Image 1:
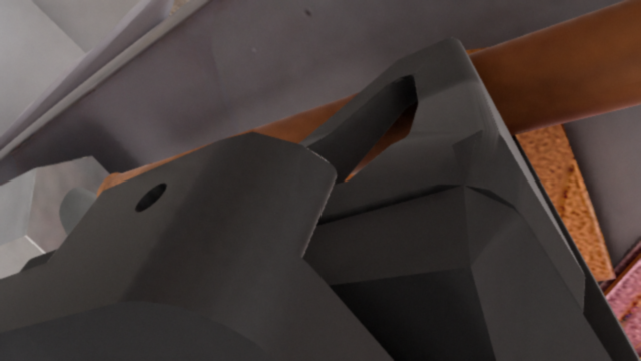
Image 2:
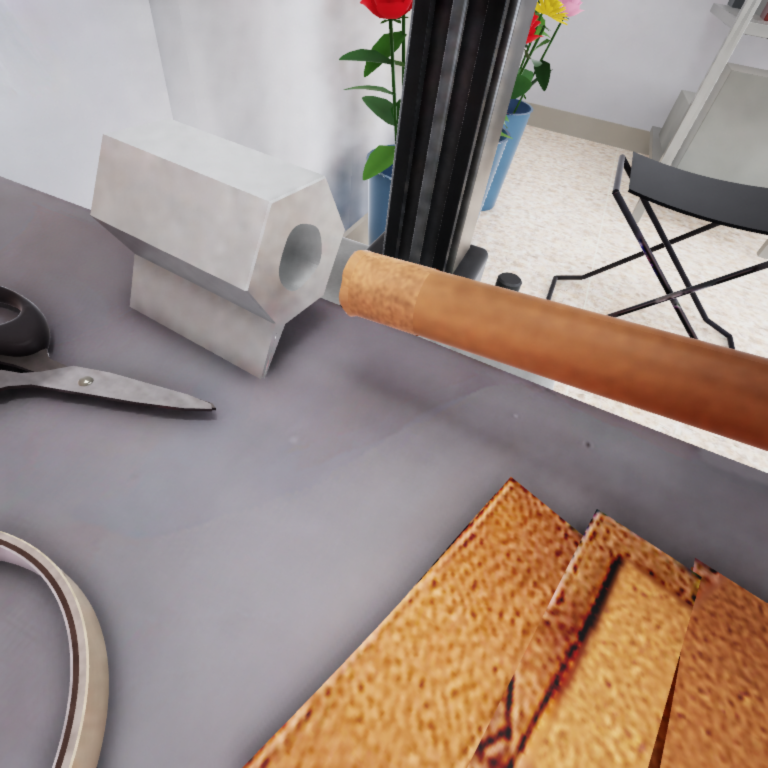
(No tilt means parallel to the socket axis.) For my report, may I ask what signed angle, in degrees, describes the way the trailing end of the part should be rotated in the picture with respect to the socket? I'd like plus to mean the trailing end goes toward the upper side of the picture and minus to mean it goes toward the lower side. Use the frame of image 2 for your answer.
-6°

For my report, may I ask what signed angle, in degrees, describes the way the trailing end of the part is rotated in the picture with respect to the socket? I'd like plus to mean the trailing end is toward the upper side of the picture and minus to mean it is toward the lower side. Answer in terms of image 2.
+6°

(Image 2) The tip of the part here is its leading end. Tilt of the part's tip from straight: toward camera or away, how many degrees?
Away, 4°
